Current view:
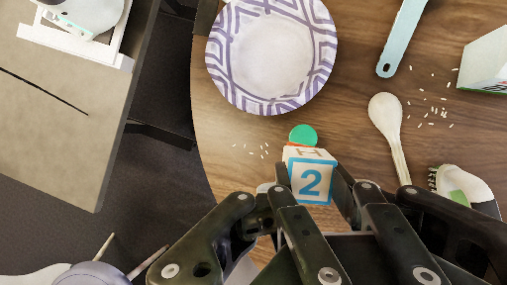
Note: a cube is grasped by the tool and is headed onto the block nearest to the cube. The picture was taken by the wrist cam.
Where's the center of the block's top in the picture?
(301, 164)
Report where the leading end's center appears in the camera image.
(301, 166)
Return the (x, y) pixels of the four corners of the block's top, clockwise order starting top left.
(287, 141), (324, 150), (315, 186), (278, 177)
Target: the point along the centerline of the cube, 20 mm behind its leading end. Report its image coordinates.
(307, 176)
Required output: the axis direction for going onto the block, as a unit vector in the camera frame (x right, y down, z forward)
[0.17, -0.02, 0.99]
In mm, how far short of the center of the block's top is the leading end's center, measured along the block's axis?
Can't tell exactly from nearly end-on: roughly 0 to 16 mm. A look from the side would help.
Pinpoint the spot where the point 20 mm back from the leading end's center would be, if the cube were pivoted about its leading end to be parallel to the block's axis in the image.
(302, 169)
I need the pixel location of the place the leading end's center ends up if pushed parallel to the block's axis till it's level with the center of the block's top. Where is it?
(301, 164)
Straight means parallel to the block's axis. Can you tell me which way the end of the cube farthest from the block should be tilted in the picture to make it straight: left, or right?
Left
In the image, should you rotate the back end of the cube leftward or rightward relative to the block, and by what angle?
Leftward, 8°
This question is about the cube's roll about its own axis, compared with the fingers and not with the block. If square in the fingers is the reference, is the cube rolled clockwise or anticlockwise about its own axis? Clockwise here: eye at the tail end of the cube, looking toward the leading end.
Clockwise
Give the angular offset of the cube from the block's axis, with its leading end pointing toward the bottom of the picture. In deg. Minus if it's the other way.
-12
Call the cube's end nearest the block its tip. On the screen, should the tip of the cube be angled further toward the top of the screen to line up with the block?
No
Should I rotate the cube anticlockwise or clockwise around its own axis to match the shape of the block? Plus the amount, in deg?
Clockwise, 8°
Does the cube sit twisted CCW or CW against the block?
It sits twisted 8° CCW.
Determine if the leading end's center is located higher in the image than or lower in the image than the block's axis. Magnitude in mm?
Lower, 0.6 mm
